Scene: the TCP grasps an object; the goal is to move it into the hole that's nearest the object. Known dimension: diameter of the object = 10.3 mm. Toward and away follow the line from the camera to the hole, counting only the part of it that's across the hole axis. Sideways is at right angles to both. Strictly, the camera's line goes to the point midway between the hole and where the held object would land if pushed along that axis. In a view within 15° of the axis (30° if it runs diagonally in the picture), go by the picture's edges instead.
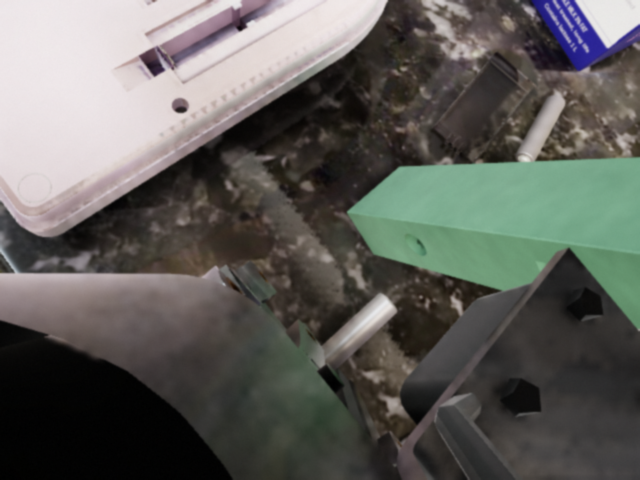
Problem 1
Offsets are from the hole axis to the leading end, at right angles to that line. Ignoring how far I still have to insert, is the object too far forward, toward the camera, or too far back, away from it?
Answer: It's too far back.
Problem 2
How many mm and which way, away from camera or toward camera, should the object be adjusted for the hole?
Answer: 10 mm toward the camera.
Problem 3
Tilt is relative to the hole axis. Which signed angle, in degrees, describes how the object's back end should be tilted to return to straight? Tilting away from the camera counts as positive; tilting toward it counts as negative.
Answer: -8.4°
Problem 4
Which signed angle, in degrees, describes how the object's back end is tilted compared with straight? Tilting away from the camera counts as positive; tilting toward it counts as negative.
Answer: +8.4°
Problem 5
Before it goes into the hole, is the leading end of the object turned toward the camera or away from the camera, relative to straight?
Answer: toward
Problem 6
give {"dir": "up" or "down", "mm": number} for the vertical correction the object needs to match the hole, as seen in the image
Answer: {"dir": "up", "mm": 9}
